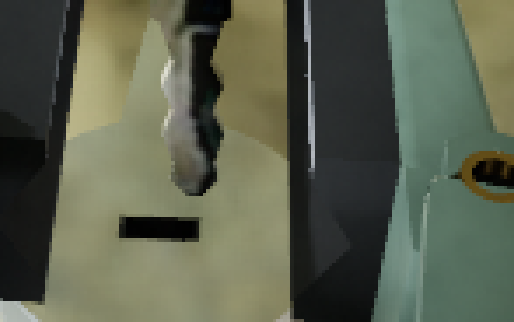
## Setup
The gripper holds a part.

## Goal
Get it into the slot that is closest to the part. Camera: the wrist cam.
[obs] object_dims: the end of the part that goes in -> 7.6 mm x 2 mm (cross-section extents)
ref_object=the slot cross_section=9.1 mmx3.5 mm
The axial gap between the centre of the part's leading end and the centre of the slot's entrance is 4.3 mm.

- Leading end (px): (194, 190)
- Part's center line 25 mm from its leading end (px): (191, 44)
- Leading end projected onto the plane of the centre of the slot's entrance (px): (195, 214)
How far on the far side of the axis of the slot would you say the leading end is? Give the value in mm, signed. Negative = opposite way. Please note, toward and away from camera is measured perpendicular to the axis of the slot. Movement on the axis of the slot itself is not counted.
+2.4
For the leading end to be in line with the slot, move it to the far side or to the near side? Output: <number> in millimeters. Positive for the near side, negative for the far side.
+2.4
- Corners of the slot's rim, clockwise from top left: (125, 217), (195, 219), (194, 239), (123, 237)
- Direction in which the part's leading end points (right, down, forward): [0.03, 0.78, 0.62]
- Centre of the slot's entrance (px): (159, 228)
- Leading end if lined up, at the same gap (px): (158, 204)
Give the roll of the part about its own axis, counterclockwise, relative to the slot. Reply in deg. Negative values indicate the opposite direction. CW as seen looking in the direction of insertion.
+1
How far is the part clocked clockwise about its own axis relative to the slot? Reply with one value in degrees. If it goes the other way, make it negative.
-1
